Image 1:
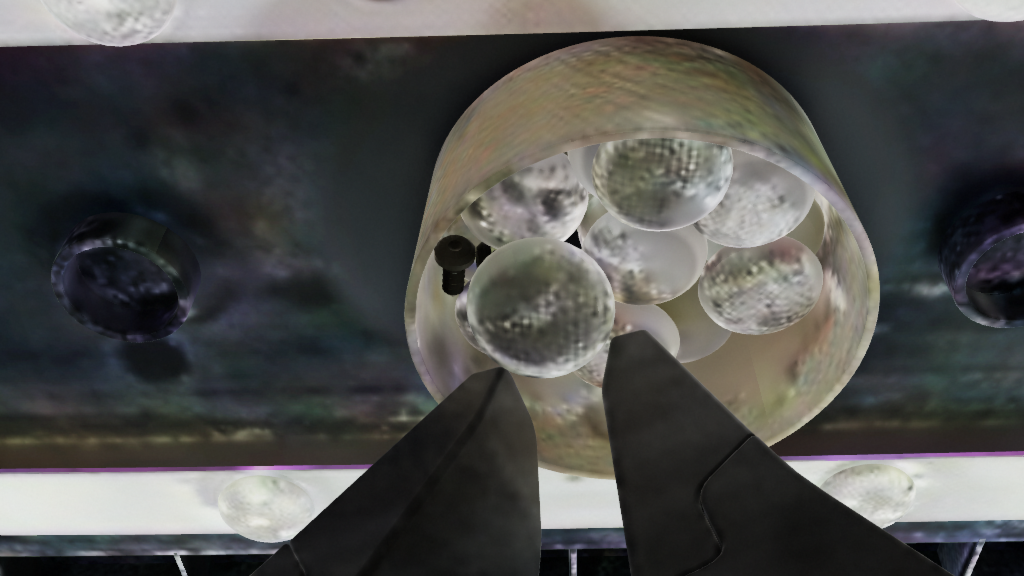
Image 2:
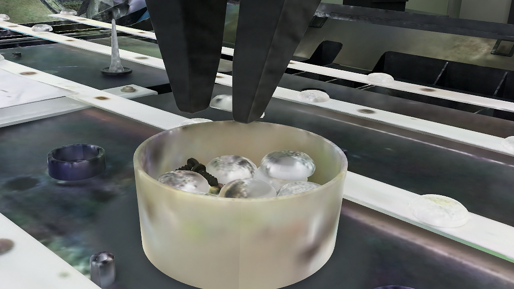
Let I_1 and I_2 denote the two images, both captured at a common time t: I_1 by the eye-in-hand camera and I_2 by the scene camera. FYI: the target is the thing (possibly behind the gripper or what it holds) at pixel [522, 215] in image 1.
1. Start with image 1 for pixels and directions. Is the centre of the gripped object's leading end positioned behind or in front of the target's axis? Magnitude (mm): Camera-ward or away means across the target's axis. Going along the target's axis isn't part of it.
behind, 0.6 mm

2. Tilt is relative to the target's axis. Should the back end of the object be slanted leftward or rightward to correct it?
It should be slanted rightward.

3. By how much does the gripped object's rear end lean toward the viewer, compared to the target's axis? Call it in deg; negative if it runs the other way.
21

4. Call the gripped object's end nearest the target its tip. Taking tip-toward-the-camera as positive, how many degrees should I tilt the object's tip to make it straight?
21 degrees
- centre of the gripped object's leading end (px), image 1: (540, 305)
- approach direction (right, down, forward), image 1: [0.02, -0.65, 0.76]
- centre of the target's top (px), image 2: (231, 160)
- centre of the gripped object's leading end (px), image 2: (236, 112)
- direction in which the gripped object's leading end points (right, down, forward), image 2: [-0.21, 0.98, 0.02]
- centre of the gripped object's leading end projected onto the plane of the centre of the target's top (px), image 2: (235, 162)
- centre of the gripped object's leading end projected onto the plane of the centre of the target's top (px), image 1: (540, 219)
